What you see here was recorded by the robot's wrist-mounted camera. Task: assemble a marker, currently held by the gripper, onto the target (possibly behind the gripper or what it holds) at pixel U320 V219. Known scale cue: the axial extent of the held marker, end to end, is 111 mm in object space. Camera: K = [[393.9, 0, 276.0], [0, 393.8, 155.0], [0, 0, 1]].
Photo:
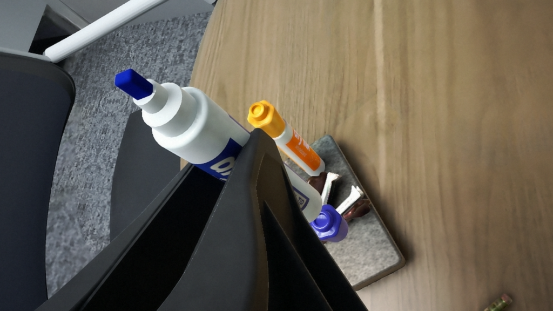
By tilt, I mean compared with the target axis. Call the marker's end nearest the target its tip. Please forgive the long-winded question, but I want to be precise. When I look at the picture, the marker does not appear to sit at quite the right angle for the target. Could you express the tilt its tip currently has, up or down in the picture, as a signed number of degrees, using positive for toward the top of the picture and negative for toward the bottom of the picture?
-2°
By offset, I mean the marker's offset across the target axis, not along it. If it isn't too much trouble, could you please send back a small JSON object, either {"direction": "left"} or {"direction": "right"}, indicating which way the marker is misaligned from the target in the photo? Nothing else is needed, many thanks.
{"direction": "right"}
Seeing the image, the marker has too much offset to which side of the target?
The right
